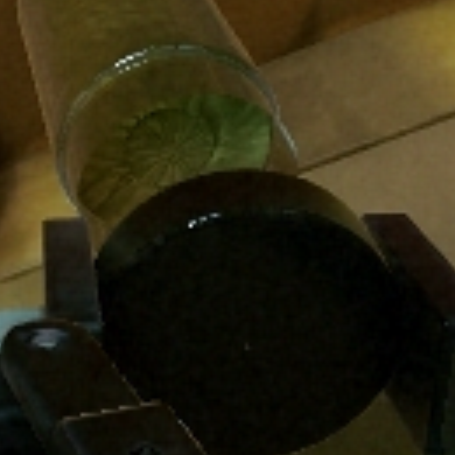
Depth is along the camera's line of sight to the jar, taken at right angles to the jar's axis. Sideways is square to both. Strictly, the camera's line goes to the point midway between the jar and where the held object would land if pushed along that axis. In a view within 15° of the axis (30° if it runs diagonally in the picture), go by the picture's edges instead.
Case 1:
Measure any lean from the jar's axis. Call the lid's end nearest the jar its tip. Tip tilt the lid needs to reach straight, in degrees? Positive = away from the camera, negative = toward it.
-8.6°
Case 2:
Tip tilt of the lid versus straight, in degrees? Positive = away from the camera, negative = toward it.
+8.6°
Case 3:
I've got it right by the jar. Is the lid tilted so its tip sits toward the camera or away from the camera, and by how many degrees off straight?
Tip away from the camera, 8.6°
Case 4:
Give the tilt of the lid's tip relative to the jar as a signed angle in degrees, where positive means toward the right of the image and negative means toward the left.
+3.2°
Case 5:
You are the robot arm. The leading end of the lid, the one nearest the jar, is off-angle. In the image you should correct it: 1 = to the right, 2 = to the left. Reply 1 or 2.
2
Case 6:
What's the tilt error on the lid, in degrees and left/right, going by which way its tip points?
3.2° right
